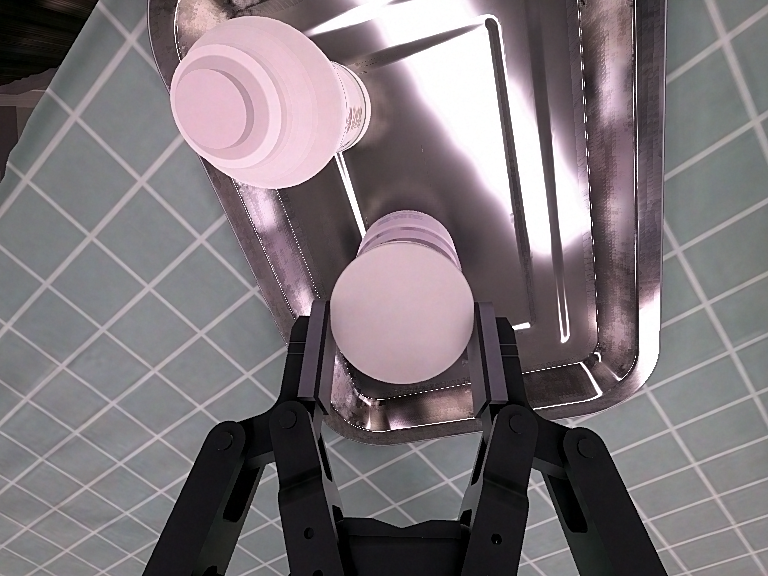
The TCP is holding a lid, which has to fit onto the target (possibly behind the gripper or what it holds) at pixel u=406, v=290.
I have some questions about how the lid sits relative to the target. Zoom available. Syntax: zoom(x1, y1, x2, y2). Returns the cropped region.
zoom(280, 180, 490, 390)
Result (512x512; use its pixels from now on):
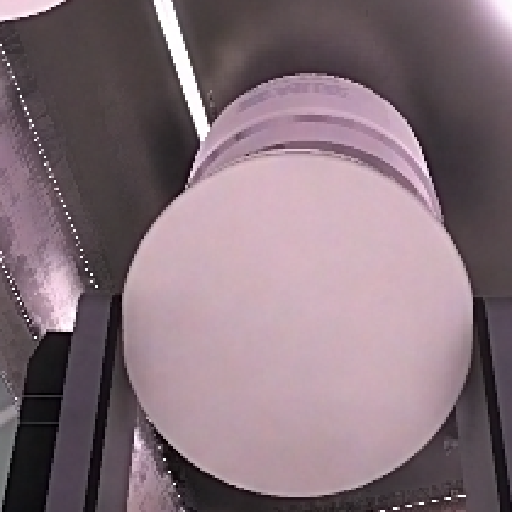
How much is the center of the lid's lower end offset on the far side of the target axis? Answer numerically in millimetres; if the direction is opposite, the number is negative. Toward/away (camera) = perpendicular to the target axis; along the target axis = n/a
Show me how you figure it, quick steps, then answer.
Leading end at (296, 313), target at (308, 270)
Gap along the axis ≈ 8.7 mm
Pushed straight on, it lands at (296, 289)
Its miss has a component of 19.1 px to the far side
Scale that way ≈ 5.33 px/mm
Offset = 19.1 / 5.33 = 3.6 mm
Answer: 3.6
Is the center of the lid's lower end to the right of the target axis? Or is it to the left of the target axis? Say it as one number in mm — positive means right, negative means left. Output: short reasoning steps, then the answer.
Leading end at (296, 313), target at (308, 270)
Gap along the axis ≈ 8.7 mm
Pushed straight on, it lands at (296, 289)
Its miss has a component of 10.7 px left
Scale that way ≈ 5.96 px/mm
Offset = 10.7 / 5.96 = 1.8 mm
Answer: -1.8
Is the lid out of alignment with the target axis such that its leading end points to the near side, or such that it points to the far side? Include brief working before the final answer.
Leading end at (296, 313)
10 mm back along its center line: (296, 328)
If it were straight, that would be at (294, 345)
The difference has a component of 15.9 px to the near side
At about 5.79 px/mm, that's 15.9 / 5.79 = 2.7 mm
Its back end leans asin(2.7 / 10) = 16° that way, so its leading end points to the far side
Answer: far side
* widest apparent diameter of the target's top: 271 px
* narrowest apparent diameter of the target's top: 243 px
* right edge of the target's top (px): (445, 273)
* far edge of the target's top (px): (304, 385)
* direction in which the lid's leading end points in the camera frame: [0.04, -0.17, 0.99]
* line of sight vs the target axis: 26°
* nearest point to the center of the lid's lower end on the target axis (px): (307, 294)
